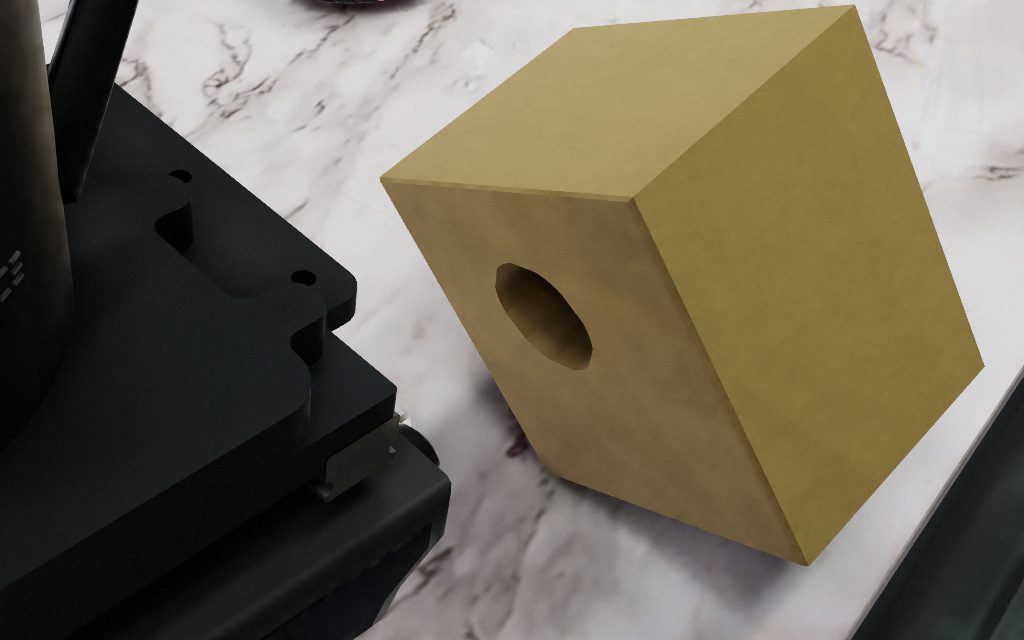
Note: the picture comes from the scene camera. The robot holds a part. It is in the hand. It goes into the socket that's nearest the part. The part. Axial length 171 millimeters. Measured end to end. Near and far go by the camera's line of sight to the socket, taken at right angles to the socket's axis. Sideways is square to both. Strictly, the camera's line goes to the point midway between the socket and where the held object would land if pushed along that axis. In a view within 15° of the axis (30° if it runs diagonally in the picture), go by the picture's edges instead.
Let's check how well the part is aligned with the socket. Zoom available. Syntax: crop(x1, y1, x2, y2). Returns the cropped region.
crop(350, 200, 690, 540)
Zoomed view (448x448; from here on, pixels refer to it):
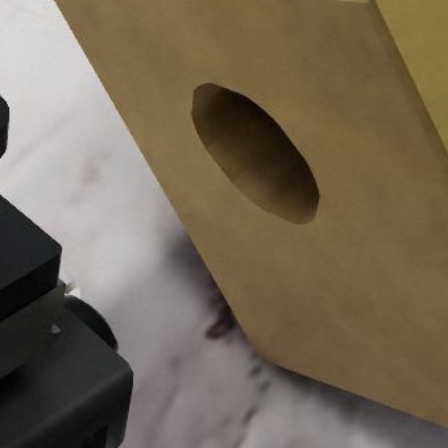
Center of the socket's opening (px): (253, 154)
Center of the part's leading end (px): (97, 318)
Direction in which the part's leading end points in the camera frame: [0.69, -0.62, 0.39]
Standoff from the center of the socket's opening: 29.5 mm
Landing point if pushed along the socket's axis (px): (259, 173)
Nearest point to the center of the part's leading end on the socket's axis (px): (89, 300)
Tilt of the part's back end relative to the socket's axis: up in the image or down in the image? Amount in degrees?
Down, 0.6 deg
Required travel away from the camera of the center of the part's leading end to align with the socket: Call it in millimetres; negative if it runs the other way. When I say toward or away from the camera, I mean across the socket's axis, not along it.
-2.5
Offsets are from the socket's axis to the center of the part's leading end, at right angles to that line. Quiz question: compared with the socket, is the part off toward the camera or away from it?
Away from it
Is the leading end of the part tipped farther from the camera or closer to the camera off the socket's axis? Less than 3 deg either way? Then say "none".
none
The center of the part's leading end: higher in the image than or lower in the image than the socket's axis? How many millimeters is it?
Lower, 2.3 mm
